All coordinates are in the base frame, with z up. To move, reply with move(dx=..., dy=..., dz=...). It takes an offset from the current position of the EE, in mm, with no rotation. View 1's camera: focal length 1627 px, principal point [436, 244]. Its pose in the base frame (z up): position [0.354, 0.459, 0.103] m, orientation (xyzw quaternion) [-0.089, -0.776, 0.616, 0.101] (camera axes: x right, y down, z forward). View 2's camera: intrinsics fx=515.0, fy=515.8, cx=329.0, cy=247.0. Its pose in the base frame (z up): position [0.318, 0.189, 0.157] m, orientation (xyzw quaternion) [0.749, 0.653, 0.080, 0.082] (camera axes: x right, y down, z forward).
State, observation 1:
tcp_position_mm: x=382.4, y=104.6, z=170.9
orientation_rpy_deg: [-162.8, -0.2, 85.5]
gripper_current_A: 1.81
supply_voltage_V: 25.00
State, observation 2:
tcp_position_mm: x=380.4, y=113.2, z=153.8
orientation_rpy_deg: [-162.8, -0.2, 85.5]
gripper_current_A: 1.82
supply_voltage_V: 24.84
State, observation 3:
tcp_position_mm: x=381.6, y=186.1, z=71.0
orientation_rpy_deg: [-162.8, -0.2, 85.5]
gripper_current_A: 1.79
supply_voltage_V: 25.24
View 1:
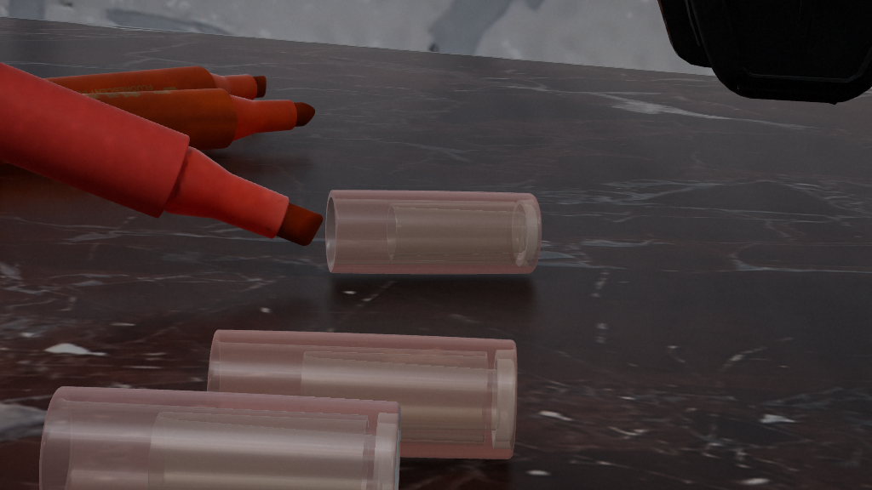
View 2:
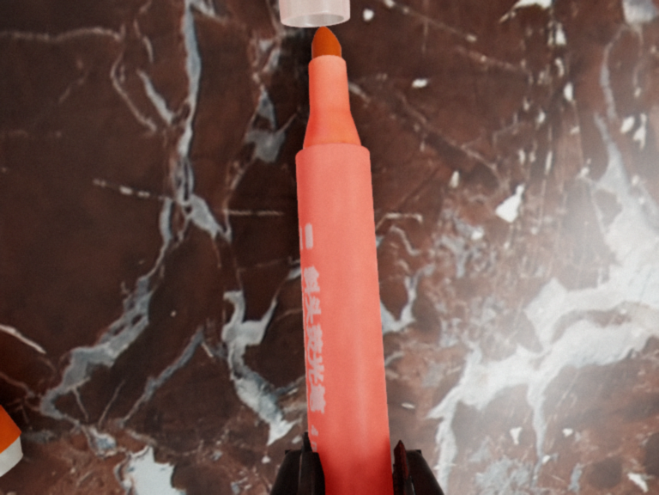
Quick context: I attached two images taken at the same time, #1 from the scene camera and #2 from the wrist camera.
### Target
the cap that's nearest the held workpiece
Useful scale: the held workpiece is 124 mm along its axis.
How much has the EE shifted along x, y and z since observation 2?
x=1.2, y=72.9, z=-82.8
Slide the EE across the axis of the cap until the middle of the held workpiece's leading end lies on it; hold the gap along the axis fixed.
move(dx=-0.1, dy=-1.9, dz=-0.2)
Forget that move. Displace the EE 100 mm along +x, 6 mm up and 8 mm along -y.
move(dx=100.0, dy=-8.0, dz=6.0)
